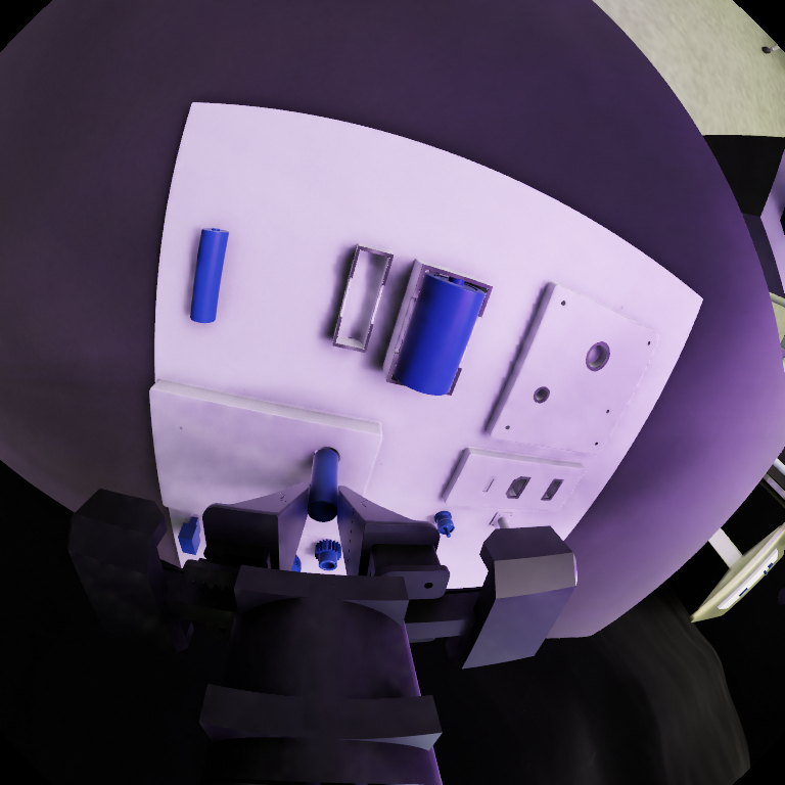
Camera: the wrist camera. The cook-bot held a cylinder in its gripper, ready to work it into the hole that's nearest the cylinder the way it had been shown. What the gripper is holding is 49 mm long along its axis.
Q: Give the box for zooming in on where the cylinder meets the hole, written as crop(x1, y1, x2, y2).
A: crop(250, 430, 380, 560)
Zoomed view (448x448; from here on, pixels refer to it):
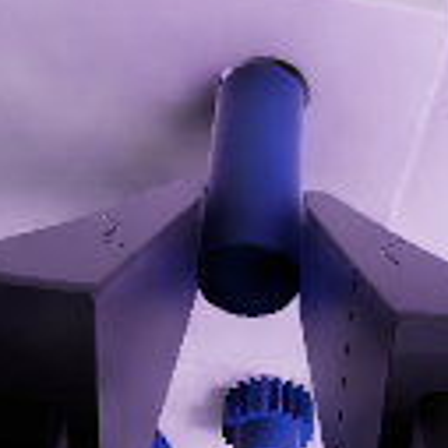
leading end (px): (260, 97)
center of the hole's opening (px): (263, 94)
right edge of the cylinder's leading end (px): (304, 100)
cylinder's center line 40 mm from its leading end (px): (251, 243)
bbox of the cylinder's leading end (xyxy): [217, 61, 304, 132]
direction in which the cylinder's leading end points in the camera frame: [-0.12, -0.41, 0.90]
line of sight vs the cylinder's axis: 35 degrees
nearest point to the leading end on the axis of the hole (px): (263, 100)
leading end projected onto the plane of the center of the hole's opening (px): (261, 91)

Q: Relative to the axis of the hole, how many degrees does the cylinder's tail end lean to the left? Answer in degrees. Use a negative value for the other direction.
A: 1

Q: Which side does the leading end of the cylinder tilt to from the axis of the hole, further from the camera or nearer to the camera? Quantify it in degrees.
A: further, 4 degrees
